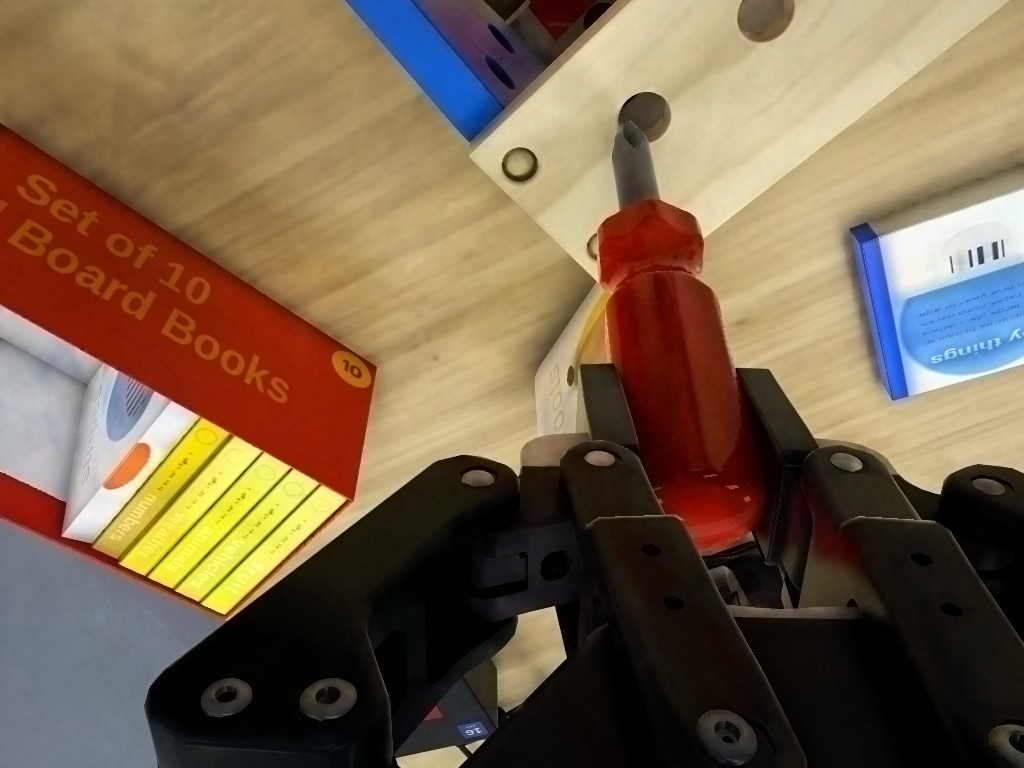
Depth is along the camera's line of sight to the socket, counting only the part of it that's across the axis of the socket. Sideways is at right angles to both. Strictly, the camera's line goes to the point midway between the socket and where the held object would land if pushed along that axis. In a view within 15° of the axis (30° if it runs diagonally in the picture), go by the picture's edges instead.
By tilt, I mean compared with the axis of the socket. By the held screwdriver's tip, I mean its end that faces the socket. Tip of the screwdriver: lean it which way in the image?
Left

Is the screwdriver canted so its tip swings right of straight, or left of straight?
Right

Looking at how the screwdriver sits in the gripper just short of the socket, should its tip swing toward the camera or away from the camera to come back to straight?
Its tip should swing 8° away from the camera.

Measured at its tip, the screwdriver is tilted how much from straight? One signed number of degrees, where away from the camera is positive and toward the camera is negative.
-8°

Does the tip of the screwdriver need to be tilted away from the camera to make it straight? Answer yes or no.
yes

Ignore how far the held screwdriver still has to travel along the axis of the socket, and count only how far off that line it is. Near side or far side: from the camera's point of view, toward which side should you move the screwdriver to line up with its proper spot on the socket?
Far side

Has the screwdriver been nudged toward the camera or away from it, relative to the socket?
Toward it

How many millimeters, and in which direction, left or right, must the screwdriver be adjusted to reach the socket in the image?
5 mm, right

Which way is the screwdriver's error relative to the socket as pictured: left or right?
Left
